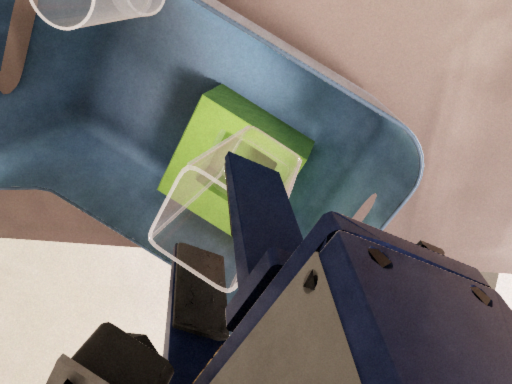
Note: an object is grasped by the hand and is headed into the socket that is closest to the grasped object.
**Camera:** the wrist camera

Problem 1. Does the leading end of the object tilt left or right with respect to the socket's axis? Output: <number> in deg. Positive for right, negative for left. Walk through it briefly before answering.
Leading end at (260, 165)
50 mm back along its center line: (237, 196)
If it were straight, that would be at (238, 197)
The difference has a component of 1.3 px left
At about 1.82 px/mm, that's 1.3 / 1.82 = 0.7 mm
Its back end leans asin(0.7 / 50) = 1° that way, so its leading end points right
Final answer: 1
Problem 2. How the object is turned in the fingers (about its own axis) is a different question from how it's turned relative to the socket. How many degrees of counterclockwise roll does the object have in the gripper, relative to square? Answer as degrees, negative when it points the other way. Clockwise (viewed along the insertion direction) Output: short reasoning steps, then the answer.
Across its leading end, its midline runs from (233, 148) to (287, 183)
Square in the fingers, that would run from (233, 148) to (287, 183)
So it's rolled about 0°
Final answer: 0
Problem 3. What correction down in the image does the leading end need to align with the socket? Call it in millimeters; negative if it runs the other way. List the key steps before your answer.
Leading end at (260, 165), socket at (234, 172)
Gap along the axis ≈ 7.4 mm
Pushed straight in, it lands at (263, 161)
Its miss has a component of 12.6 px up in the image
Scale that way ≈ 1.42 px/mm
Offset = 12.6 / 1.42 = 8.9 mm
Final answer: 8.9
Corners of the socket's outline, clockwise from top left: (221, 127), (278, 163), (247, 213), (193, 180)
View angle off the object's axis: 24°
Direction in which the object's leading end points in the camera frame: [0.26, -0.38, 0.89]
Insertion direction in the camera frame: [0.25, -0.39, 0.89]
